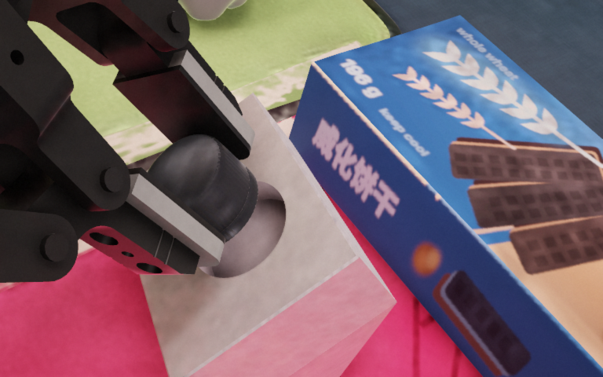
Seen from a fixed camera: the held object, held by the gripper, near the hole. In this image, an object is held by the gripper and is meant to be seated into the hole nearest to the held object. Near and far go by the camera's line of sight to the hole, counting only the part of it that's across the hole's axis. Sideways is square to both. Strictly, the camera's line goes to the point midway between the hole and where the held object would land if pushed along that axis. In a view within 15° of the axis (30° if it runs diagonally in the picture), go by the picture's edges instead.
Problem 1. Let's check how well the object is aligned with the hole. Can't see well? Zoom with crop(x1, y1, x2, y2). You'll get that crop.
crop(130, 140, 320, 330)
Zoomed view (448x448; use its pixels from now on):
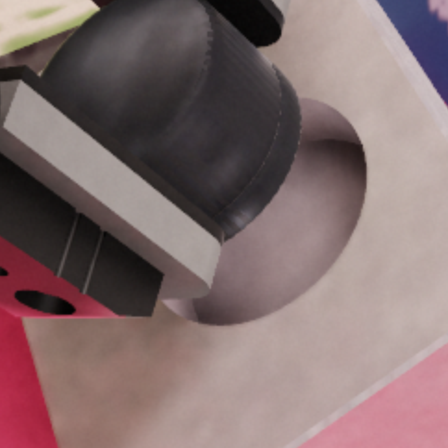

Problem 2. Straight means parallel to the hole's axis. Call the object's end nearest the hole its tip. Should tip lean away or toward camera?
away

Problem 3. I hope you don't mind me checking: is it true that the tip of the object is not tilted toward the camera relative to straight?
No

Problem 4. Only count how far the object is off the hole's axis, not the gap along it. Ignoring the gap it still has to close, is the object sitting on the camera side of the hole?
No

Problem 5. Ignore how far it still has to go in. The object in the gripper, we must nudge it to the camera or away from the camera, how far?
To the camera, 3 mm.
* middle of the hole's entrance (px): (251, 206)
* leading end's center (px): (206, 160)
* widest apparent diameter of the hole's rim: 259 px
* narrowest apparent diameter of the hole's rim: 186 px
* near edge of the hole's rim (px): (325, 274)
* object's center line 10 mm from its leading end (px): (156, 118)
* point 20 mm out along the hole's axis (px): (161, 124)
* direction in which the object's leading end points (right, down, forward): [0.48, 0.51, 0.71]
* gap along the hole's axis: 8 mm
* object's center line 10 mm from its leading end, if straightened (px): (160, 117)
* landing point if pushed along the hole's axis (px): (240, 191)
